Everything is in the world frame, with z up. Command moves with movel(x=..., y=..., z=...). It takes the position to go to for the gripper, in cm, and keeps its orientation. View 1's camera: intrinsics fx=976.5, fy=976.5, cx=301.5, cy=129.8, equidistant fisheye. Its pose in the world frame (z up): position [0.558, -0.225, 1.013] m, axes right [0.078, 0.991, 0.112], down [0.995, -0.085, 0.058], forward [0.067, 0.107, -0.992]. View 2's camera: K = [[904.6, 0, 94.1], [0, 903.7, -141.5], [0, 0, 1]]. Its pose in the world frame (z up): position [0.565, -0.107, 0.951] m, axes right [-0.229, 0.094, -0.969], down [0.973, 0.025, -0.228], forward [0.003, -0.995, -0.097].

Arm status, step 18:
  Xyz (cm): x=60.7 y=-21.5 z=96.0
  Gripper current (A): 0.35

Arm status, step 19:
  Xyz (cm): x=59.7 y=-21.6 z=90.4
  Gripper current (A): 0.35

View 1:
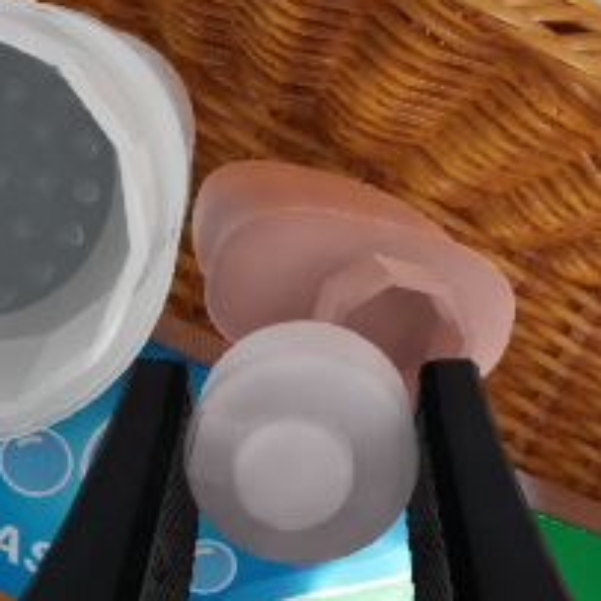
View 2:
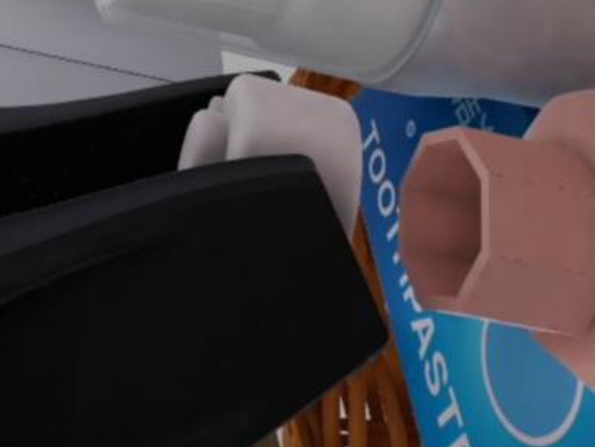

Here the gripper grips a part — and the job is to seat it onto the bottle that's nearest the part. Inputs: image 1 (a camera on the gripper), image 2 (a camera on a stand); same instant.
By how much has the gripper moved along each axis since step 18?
x=-1.0 y=-0.1 z=-5.6
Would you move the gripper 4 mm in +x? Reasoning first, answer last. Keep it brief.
Now at x=59.7 y=-21.6 z=90.4
Move by x=0.4 y=0.0 z=0.0
x: 59.7 + 0.4 = 60.1
y: -21.6 + 0.0 = -21.6
z: 90.4 + 0.0 = 90.4
Answer: movel(x=60.1, y=-21.6, z=90.4)
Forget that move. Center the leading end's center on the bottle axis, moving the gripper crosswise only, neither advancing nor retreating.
movel(x=59.2, y=-20.3, z=90.4)
